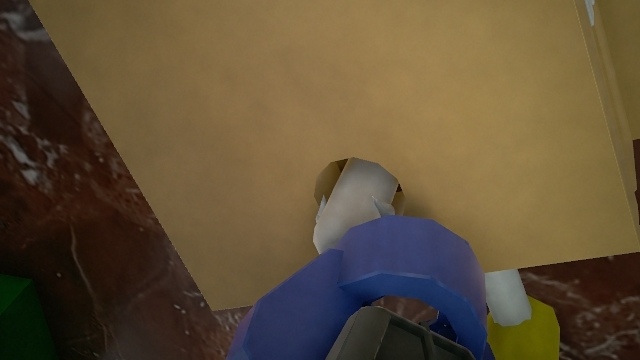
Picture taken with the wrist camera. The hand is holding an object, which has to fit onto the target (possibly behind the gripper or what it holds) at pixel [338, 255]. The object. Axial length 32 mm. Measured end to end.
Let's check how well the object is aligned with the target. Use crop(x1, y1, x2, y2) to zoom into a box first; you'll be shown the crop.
crop(280, 90, 550, 360)
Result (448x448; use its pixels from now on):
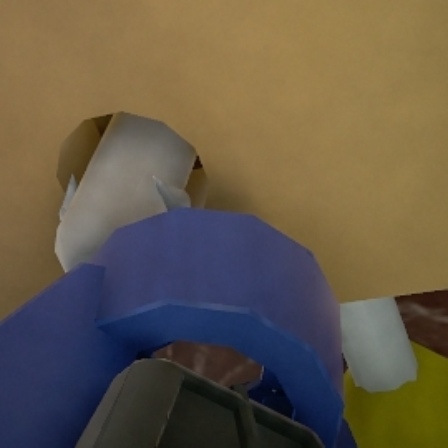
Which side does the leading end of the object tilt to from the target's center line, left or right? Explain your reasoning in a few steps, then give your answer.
Leading end at (204, 313)
10 mm back along its center line: (196, 396)
If it were straight, that would be at (179, 397)
The difference has a component of 15.8 px right
At about 13.43 px/mm, that's 15.8 / 13.43 = 1.2 mm
Its rear end leans asin(1.2 / 10) = 7° that way, so its leading end points left
Answer: Left
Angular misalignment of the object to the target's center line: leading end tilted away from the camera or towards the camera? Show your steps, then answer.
If it were straight, the object would be seen about 42° from end-on
It's seen about 39° from end-on
Its rear end leans 42 - 39 = 3° towards the camera, so its leading end points away from the camera
Answer: Away
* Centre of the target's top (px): (96, 274)
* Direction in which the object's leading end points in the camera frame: [0.15, -0.52, 0.84]
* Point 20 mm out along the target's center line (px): (24, 442)
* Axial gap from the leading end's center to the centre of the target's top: 2.8 mm
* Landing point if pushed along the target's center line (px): (211, 291)
